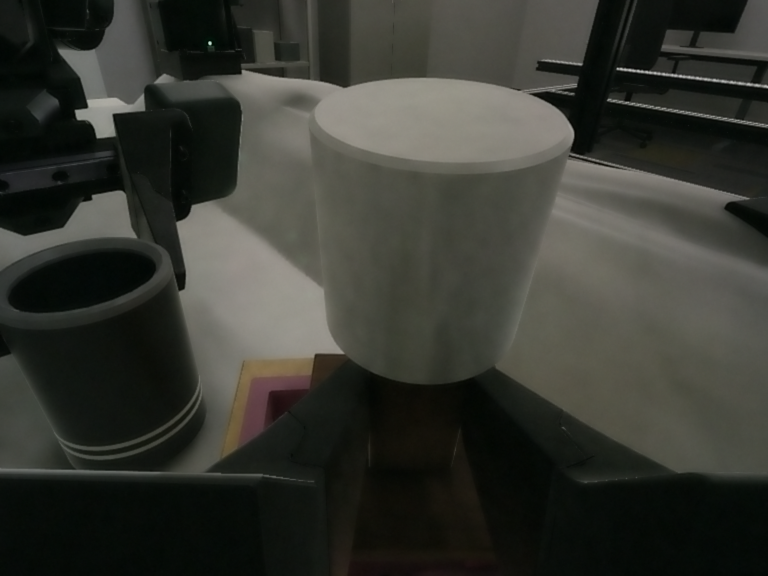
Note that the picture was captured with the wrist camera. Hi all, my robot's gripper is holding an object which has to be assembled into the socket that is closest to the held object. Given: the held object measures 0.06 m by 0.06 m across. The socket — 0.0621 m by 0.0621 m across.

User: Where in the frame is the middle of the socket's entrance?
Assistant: [364, 462]
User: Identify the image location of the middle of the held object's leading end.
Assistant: [407, 447]
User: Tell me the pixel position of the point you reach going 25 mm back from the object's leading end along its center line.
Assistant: [412, 395]
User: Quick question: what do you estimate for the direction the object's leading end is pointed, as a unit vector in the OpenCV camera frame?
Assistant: [-0.02, 0.77, 0.64]
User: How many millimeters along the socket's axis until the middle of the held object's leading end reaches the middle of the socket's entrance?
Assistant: 5.8 mm
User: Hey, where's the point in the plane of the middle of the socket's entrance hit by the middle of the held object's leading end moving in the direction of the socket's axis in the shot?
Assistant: [405, 460]
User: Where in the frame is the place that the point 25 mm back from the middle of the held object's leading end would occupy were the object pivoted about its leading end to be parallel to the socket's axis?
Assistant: [414, 386]
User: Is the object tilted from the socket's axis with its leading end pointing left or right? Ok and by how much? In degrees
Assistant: 1° right
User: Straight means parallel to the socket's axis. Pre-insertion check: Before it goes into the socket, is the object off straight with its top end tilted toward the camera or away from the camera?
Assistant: Its top end is tilted 7° toward the camera.
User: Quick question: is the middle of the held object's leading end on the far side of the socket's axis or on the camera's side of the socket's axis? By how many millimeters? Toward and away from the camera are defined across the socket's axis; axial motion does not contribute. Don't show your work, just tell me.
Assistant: 2.0 mm to the far side
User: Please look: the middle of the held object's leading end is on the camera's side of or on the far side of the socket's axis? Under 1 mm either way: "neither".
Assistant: far side
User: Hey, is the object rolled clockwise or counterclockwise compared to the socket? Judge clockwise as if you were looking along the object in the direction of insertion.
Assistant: clockwise
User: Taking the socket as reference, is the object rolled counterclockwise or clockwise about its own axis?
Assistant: clockwise
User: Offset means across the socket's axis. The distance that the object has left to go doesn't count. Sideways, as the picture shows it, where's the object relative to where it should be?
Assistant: Too far right
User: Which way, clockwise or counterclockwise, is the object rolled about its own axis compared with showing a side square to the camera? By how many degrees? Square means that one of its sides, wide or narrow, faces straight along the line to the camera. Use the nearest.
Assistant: 8° counterclockwise
